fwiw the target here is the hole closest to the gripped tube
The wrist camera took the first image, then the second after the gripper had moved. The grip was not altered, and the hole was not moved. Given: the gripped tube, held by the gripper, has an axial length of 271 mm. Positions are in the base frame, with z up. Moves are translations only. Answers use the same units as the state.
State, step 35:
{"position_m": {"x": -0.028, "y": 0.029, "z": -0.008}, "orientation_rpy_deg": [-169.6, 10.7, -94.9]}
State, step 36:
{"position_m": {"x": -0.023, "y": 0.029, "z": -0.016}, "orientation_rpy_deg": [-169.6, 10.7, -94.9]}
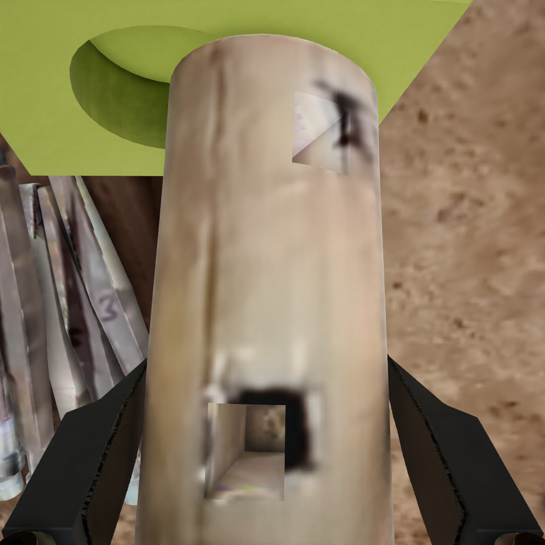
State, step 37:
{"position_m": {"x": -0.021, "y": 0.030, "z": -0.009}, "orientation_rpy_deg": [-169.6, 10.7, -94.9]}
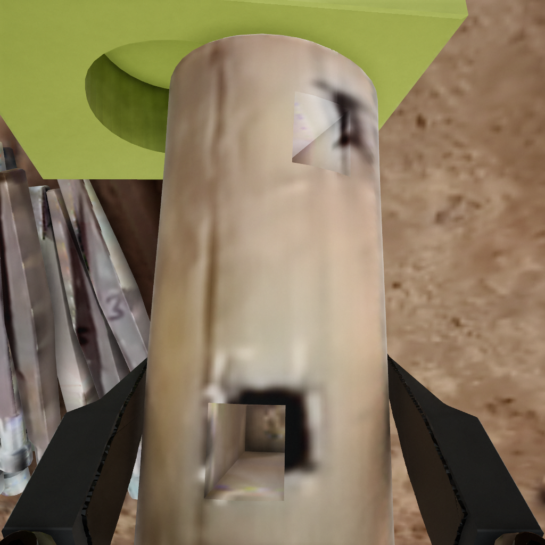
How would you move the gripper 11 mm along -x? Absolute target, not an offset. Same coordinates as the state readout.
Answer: {"x": -0.032, "y": 0.030, "z": -0.009}
